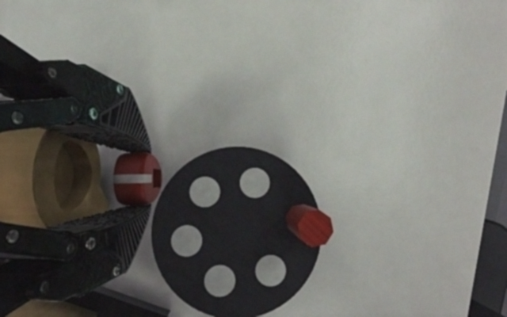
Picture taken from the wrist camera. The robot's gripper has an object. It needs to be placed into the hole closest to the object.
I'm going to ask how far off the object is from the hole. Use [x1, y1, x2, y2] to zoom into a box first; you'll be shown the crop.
[50, 90, 200, 240]
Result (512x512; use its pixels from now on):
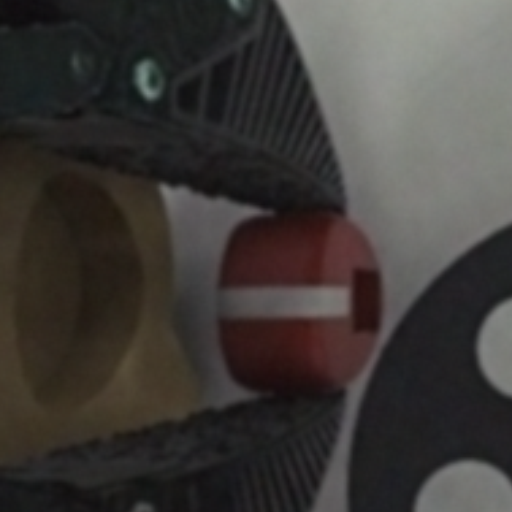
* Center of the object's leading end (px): (256, 303)
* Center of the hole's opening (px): (82, 291)
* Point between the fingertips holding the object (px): (319, 302)
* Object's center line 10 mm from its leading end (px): (309, 302)
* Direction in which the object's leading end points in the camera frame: [-1.00, 0.02, 0.06]
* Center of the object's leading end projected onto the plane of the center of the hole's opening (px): (156, 302)
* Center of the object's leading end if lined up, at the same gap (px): (198, 291)
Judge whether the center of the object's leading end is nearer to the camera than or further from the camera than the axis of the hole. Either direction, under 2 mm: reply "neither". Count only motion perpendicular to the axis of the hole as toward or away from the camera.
Further
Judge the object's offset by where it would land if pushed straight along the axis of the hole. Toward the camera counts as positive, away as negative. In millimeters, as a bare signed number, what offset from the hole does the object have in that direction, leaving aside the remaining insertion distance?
-25
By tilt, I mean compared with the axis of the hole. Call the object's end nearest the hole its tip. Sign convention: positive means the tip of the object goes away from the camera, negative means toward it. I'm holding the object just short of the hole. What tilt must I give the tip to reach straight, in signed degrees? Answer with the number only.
-6
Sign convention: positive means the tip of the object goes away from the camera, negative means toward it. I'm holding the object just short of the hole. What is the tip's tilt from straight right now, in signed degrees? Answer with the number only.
6
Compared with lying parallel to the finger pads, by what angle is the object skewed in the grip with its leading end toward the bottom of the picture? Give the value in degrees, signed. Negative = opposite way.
0
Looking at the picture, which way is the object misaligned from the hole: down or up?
Down
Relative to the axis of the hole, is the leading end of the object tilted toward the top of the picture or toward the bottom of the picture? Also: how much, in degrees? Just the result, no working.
1 degree down
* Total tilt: 6 degrees
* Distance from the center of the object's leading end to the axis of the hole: 25 mm
